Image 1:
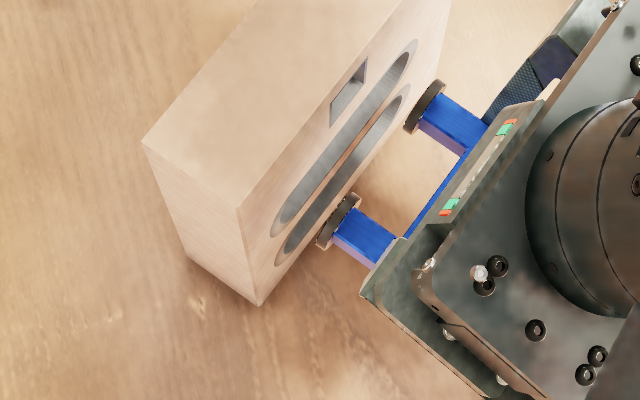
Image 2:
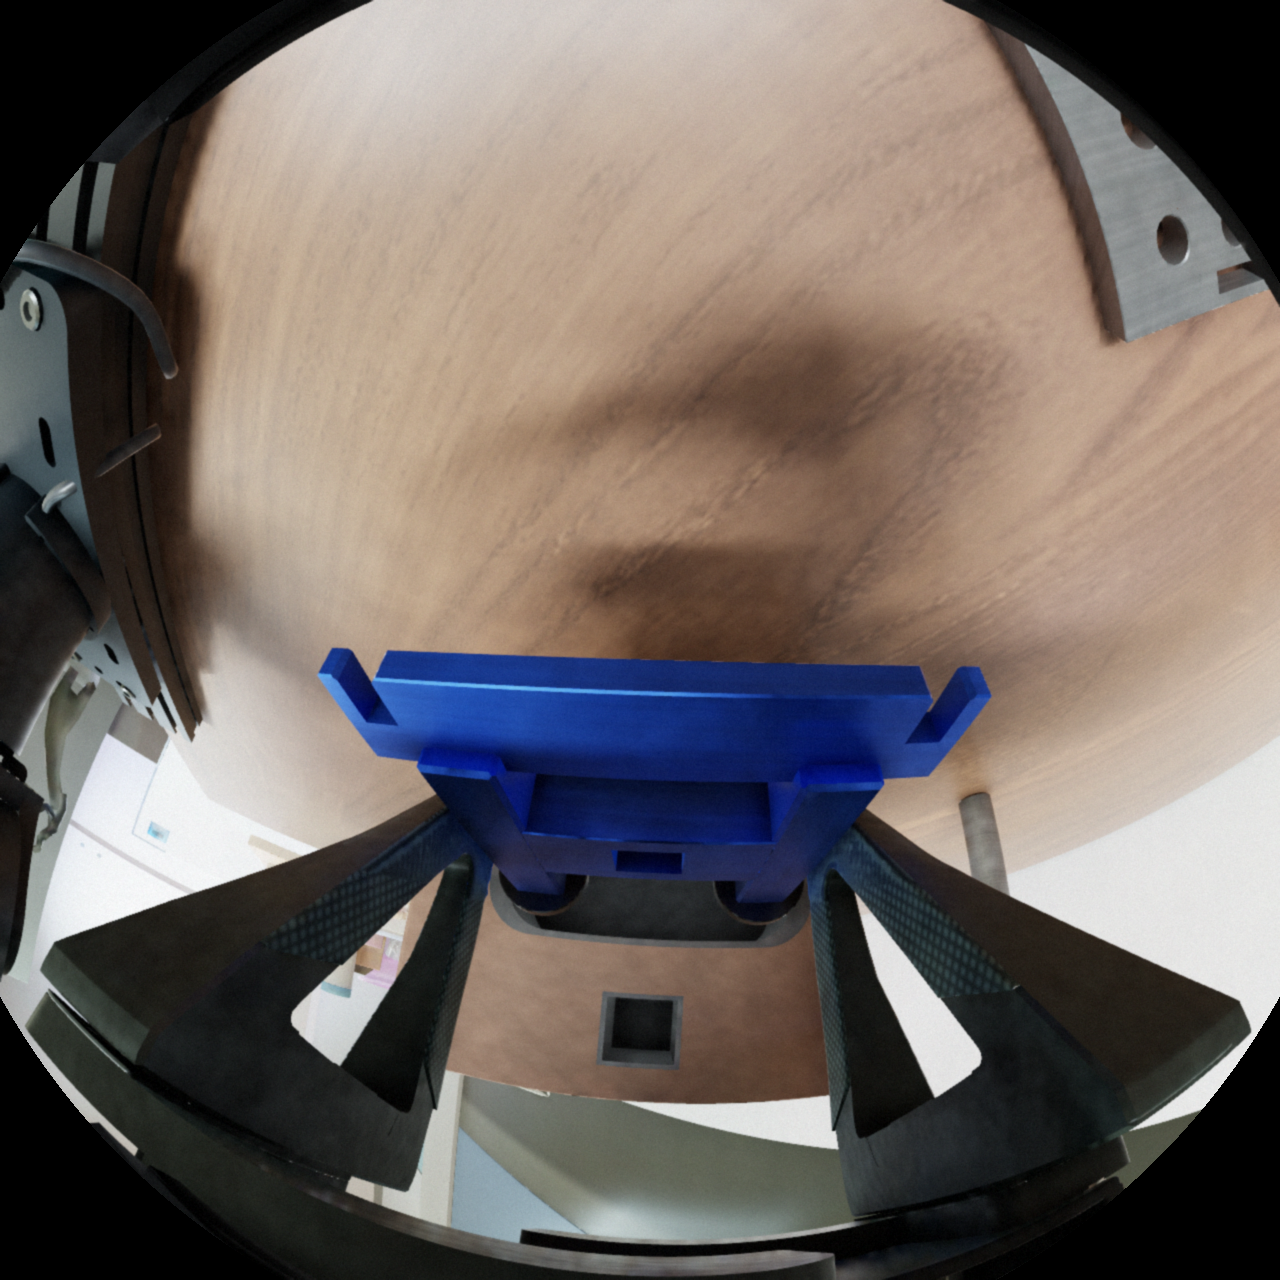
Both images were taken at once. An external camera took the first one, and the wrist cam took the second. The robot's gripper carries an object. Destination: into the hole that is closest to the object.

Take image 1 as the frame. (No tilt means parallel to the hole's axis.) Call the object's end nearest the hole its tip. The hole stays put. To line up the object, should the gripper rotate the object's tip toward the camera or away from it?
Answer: Rotate the tip 4° away from the camera.
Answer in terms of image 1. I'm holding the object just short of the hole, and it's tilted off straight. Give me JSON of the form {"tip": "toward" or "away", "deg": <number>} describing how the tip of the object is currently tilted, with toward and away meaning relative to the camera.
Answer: {"tip": "toward", "deg": 4}
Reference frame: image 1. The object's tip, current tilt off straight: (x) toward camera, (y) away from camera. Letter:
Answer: x
